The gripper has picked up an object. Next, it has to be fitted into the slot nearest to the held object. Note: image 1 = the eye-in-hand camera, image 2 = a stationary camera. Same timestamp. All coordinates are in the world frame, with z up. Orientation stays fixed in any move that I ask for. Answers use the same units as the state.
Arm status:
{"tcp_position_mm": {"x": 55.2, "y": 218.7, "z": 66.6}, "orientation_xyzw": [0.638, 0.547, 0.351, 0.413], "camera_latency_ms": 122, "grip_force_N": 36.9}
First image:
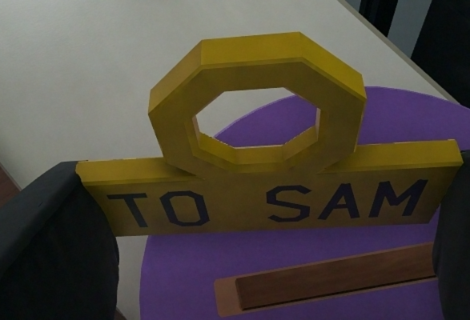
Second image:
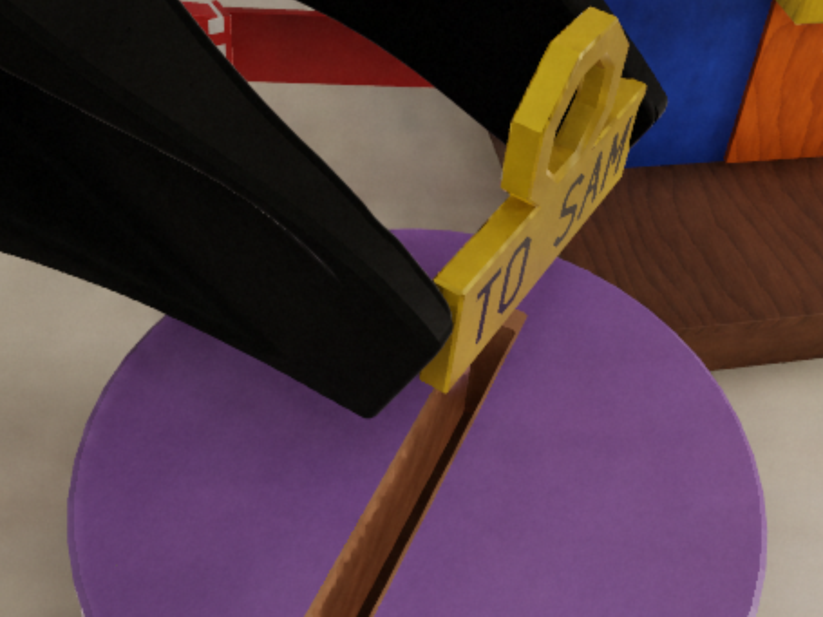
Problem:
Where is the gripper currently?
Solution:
{"x": 55.2, "y": 218.7, "z": 66.6}
